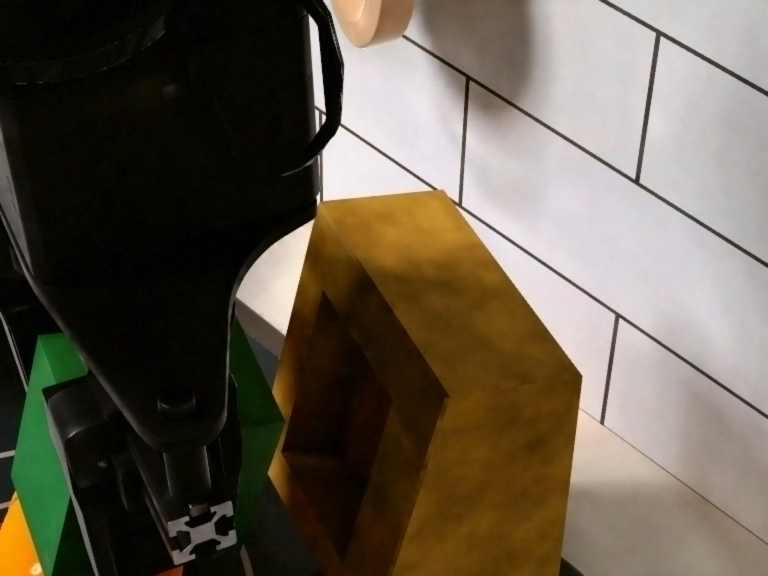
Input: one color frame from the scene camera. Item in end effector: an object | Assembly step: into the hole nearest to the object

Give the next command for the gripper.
Turn the object 6 deg counterclockwise, as seen from its tail end. Then push it straight in.
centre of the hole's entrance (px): [333, 428]
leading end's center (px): [237, 436]
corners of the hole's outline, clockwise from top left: [323, 289], [392, 399], [343, 564], [281, 452]
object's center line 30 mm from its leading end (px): [79, 458]
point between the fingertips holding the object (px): [127, 484]
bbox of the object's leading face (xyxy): [194, 313, 285, 555]
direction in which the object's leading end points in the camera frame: [0.89, -0.09, 0.45]
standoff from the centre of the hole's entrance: 18.8 mm
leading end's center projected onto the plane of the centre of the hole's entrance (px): [329, 421]
